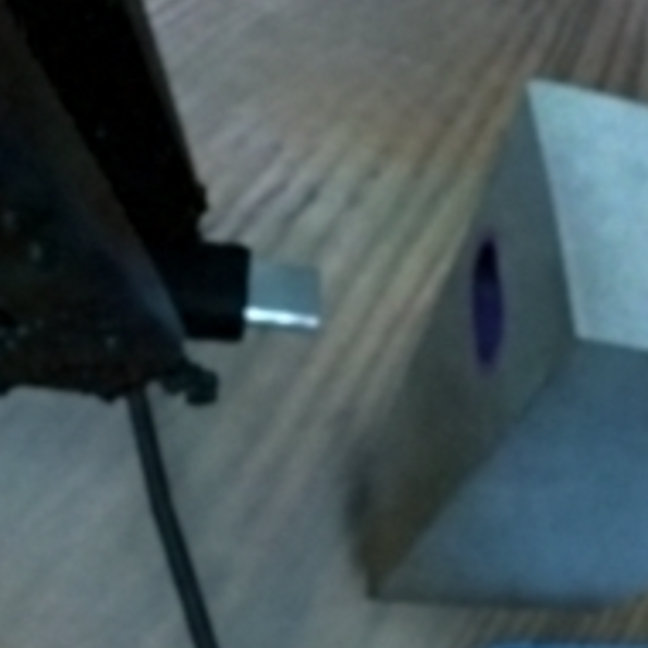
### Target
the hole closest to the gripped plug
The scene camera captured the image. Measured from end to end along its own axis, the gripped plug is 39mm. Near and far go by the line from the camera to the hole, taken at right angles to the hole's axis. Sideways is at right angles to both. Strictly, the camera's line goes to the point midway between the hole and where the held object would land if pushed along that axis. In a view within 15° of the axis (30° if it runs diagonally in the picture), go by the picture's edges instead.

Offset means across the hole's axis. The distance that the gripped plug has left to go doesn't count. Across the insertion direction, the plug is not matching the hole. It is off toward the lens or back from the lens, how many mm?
Back from the lens, 9 mm.
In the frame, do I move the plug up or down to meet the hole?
up
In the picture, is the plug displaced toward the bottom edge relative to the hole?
Yes
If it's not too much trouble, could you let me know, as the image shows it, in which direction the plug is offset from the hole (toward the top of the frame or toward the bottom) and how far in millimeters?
Toward the bottom of the frame, 2 mm
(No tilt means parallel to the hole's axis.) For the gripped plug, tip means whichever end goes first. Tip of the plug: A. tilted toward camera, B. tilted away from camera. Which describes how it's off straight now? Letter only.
B
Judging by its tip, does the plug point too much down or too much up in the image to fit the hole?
down
